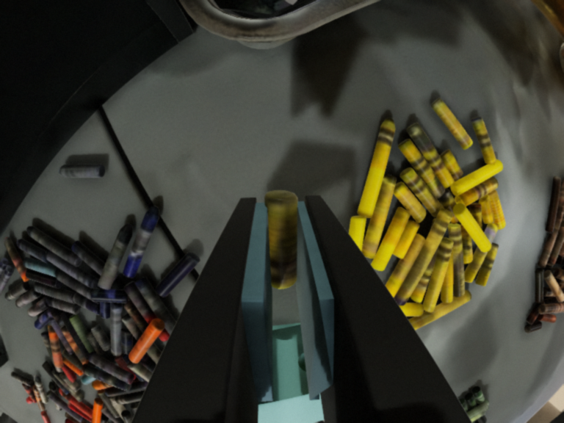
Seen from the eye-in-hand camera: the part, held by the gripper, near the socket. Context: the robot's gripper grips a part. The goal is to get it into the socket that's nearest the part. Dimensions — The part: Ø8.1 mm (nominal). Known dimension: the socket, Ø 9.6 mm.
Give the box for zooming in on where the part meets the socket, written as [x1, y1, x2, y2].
[150, 143, 430, 423]
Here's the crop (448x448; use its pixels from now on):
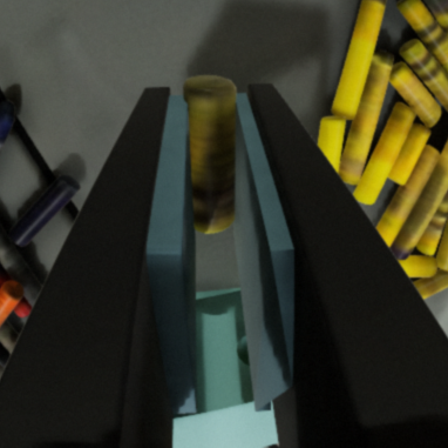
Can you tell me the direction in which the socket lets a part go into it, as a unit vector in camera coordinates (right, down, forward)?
[0.05, 0.92, 0.40]
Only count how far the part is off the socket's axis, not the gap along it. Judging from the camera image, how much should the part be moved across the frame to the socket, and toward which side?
8.8 mm toward the right
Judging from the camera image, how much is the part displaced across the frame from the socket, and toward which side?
8.8 mm toward the left
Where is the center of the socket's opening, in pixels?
(259, 349)
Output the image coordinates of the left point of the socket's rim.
(236, 349)
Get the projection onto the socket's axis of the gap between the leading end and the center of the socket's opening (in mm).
29.2 mm
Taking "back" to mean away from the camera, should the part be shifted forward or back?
forward
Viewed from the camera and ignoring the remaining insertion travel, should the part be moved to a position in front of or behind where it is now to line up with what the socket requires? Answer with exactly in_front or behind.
in_front
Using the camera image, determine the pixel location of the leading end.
(212, 224)
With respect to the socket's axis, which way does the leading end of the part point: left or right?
Left
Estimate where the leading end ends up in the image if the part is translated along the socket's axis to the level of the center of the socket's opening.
(218, 323)
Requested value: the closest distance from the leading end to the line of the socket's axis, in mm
11.4 mm
